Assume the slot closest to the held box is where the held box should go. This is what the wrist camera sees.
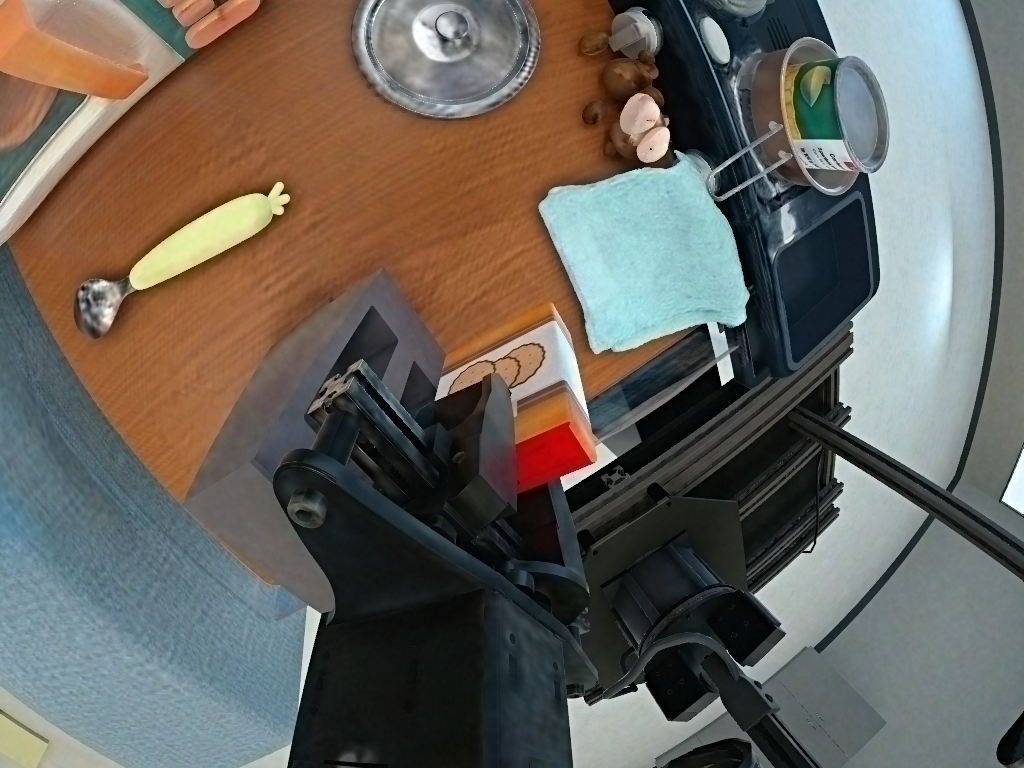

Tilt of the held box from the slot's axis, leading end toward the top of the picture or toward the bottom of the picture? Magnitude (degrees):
0°

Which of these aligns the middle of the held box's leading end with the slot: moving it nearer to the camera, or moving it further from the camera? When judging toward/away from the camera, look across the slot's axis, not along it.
Nearer

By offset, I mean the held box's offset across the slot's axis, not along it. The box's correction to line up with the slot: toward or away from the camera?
Toward

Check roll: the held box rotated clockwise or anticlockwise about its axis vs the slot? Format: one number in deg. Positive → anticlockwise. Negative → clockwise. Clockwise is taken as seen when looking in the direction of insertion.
0

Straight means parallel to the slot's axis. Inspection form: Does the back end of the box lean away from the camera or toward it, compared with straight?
The back end leans 2° toward the camera.

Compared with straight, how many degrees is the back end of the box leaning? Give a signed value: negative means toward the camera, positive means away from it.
-2°
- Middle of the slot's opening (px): [412, 431]
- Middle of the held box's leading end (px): [445, 425]
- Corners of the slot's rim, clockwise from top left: [413, 359], [438, 391], [412, 528], [372, 491]
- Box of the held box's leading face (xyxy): [411, 355, 467, 521]
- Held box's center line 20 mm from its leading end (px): [494, 402]
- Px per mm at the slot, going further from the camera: 1.4
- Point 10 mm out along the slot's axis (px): [435, 419]
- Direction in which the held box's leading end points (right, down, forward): [-0.87, 0.41, 0.28]
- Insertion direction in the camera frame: [-0.87, 0.43, 0.24]
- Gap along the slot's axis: 10.0 mm
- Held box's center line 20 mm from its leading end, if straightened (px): [495, 401]
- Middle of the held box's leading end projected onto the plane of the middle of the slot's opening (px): [422, 437]
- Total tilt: 2°
